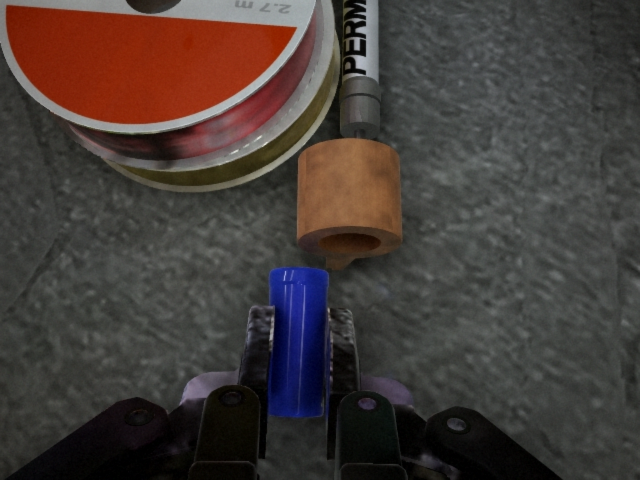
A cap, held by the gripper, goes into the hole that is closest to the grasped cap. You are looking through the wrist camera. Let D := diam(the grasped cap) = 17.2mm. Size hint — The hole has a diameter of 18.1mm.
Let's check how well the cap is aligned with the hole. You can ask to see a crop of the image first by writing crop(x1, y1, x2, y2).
crop(160, 170, 460, 470)
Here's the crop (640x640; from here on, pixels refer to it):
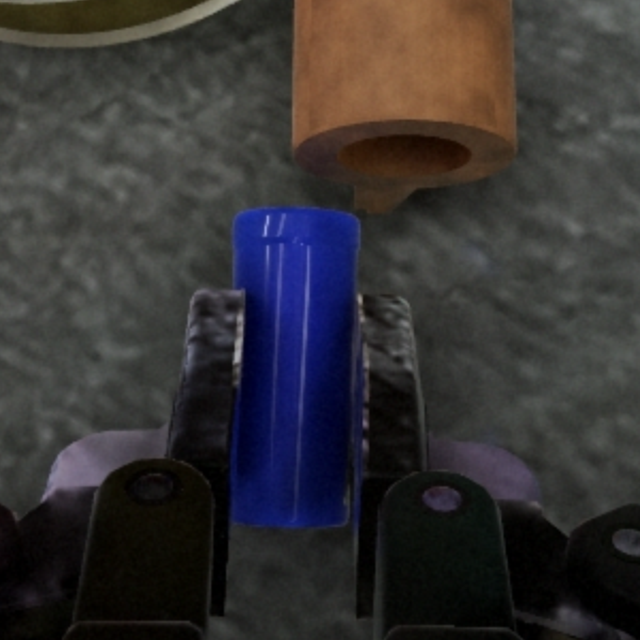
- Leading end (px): (296, 215)
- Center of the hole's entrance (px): (404, 156)
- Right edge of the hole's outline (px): (471, 156)
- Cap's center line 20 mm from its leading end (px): (292, 365)
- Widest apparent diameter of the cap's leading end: 128 px
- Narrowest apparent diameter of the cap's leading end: 20 px
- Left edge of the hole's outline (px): (336, 156)
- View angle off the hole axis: 72°
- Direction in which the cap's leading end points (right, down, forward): [0.02, -0.98, 0.20]
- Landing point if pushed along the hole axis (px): (297, 165)

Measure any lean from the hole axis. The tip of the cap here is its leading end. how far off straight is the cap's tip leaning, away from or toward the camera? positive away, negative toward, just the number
-7°

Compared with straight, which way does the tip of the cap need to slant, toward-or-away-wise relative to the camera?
Away from the camera

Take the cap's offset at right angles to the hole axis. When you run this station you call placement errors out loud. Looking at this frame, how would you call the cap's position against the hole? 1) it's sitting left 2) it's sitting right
1

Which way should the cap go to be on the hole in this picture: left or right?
right

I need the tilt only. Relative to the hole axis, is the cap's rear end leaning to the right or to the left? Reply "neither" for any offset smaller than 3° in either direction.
neither

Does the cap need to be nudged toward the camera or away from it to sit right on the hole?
Toward it

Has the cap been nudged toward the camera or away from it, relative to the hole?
Away from it
